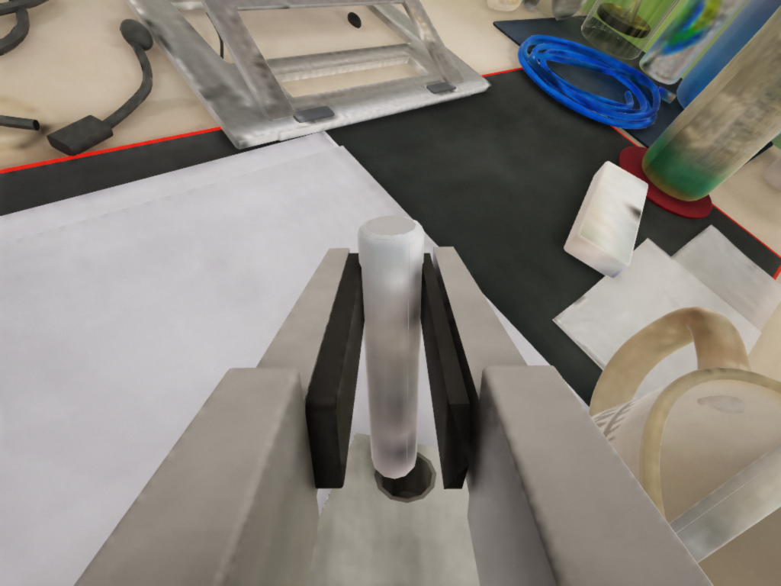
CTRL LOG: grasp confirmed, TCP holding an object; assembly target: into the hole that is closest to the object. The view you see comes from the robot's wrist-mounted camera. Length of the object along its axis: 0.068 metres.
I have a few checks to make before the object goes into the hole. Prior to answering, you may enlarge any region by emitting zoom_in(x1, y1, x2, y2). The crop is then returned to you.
zoom_in(250, 310, 490, 550)
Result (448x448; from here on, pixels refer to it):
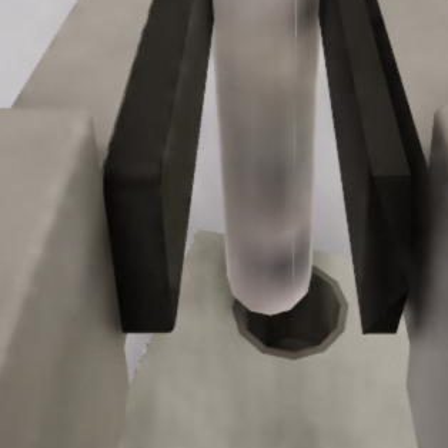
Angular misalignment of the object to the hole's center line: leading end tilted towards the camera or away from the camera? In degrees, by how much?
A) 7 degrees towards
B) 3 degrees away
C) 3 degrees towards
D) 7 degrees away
D
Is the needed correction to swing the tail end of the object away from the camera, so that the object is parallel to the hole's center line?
Yes
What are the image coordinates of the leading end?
[269, 280]
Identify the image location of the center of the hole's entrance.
[290, 306]
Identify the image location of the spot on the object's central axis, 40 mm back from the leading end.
[266, 66]
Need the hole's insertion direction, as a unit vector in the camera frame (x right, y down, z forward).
[0.01, 0.90, 0.43]
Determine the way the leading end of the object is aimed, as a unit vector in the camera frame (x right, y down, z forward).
[0.01, 0.84, 0.54]
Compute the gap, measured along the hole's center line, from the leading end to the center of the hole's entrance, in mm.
5.0 mm
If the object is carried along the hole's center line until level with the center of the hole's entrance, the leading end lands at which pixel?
[269, 305]
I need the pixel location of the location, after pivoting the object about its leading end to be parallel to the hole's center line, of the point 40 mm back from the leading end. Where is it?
[267, 42]
